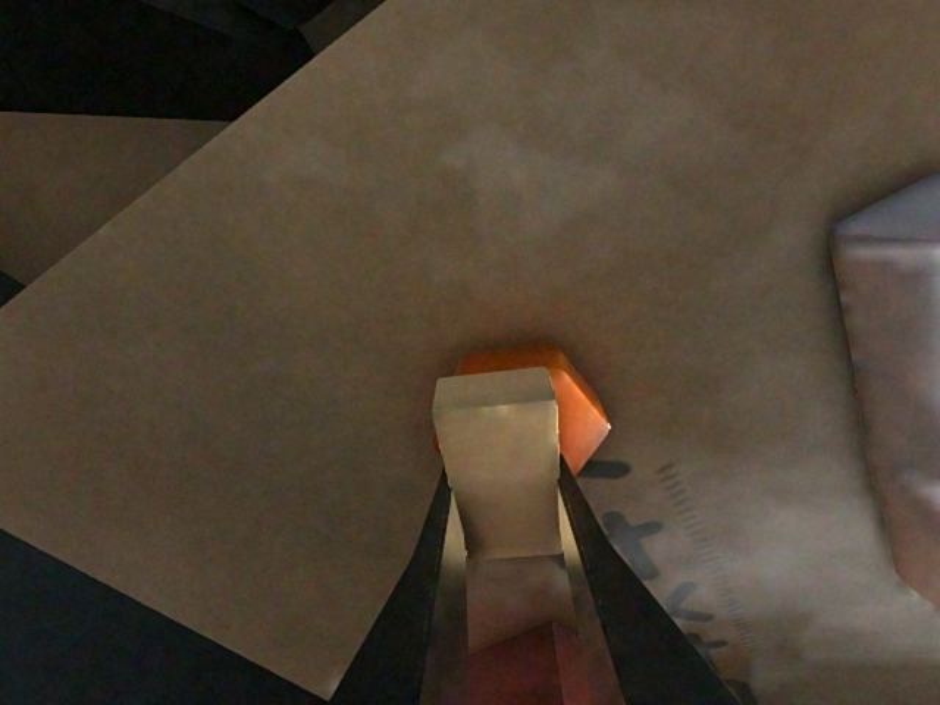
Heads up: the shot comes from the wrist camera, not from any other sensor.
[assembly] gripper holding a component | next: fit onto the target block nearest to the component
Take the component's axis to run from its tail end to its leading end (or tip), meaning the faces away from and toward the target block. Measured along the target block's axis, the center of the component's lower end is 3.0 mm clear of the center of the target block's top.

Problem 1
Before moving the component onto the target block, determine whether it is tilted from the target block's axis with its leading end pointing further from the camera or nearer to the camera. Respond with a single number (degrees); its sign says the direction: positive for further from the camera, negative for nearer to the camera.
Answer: 1
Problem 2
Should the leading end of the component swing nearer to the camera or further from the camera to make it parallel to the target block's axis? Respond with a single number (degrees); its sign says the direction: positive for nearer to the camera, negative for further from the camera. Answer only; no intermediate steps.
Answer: 1
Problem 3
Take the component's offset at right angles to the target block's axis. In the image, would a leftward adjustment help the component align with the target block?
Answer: No
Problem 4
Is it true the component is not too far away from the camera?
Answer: No
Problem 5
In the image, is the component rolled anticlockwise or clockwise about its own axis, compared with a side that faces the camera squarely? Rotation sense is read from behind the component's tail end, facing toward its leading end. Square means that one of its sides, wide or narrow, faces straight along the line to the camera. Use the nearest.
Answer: Anticlockwise
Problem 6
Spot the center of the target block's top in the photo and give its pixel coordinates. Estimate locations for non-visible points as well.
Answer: [519, 438]
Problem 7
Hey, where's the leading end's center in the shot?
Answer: [502, 452]
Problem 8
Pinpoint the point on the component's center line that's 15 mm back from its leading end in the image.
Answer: [505, 493]
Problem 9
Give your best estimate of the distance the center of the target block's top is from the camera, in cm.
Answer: 11.6 cm
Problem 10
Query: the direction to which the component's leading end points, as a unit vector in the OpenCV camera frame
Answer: [0.02, -0.49, 0.87]
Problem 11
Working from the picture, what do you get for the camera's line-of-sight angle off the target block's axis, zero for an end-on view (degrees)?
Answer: 44°
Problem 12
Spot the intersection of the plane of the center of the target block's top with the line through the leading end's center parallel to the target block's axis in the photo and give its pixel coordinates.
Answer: [501, 444]
